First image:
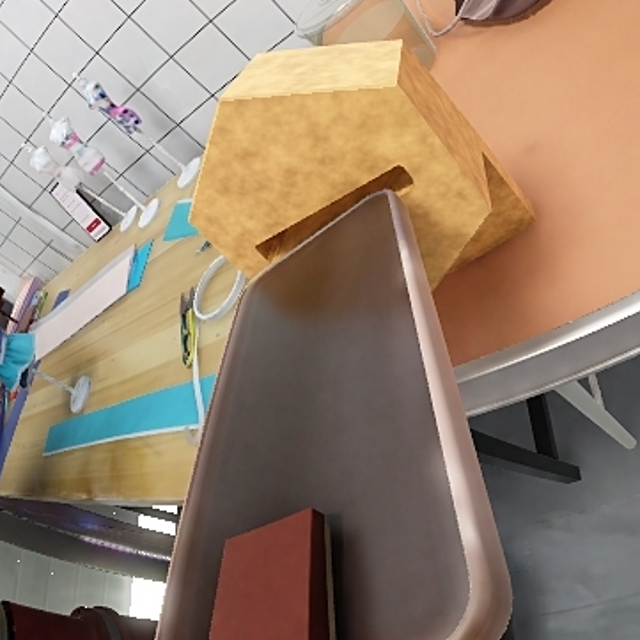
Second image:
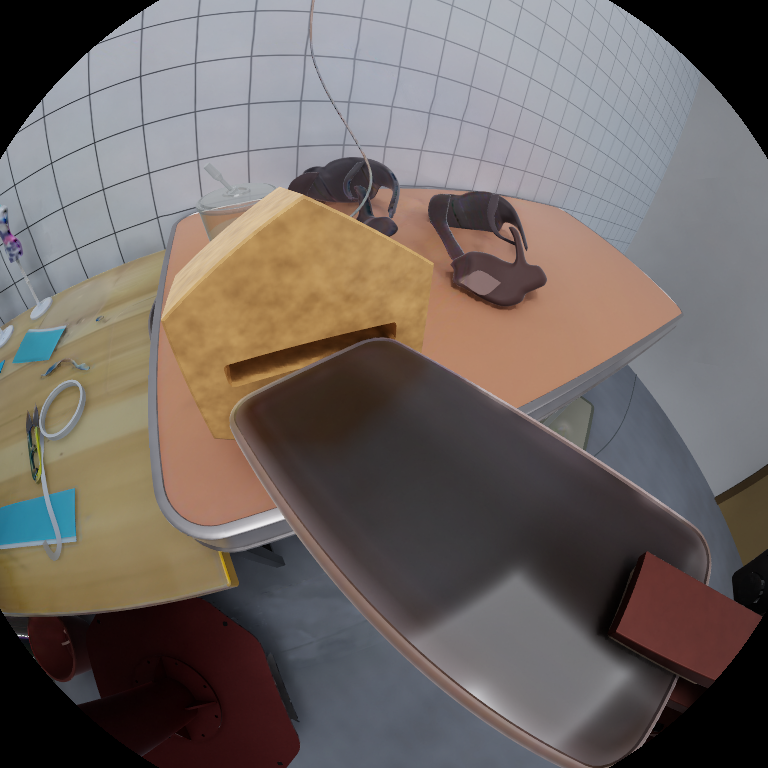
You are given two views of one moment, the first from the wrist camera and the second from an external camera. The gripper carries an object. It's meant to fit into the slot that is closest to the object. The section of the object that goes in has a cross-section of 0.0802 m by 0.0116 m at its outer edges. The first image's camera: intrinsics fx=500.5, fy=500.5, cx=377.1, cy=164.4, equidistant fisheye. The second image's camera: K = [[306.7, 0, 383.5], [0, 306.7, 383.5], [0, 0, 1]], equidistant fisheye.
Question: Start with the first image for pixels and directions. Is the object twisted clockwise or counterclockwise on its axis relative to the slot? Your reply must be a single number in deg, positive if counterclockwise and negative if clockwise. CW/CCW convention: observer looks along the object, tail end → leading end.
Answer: 1
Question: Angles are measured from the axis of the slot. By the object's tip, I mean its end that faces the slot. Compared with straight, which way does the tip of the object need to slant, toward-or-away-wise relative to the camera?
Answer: Toward the camera
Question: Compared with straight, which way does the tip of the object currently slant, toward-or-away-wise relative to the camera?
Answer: Away from the camera
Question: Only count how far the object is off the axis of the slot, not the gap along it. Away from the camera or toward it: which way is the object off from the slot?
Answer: away
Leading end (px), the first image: (319, 243)
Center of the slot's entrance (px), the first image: (329, 219)
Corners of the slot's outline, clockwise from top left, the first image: (253, 247), (400, 163), (418, 185), (271, 264)
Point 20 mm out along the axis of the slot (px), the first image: (320, 251)
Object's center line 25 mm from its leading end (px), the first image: (316, 276)
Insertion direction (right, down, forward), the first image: [0.08, -0.53, 0.84]
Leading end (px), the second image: (310, 373)
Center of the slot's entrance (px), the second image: (315, 352)
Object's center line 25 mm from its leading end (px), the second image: (344, 403)
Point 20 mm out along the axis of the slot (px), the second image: (330, 380)
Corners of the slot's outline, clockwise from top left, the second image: (222, 366), (396, 321), (395, 343), (230, 388)
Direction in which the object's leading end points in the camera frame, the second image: [-0.66, -0.46, 0.59]
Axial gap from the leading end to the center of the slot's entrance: 9.5 mm
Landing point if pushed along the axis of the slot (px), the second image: (304, 360)
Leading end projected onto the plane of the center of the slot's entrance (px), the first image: (323, 229)
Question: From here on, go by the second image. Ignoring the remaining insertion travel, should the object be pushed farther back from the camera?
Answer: No.
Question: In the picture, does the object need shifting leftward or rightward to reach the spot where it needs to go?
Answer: It needs shifting rightward.
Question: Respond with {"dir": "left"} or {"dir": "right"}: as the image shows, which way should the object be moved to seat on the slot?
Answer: {"dir": "right"}
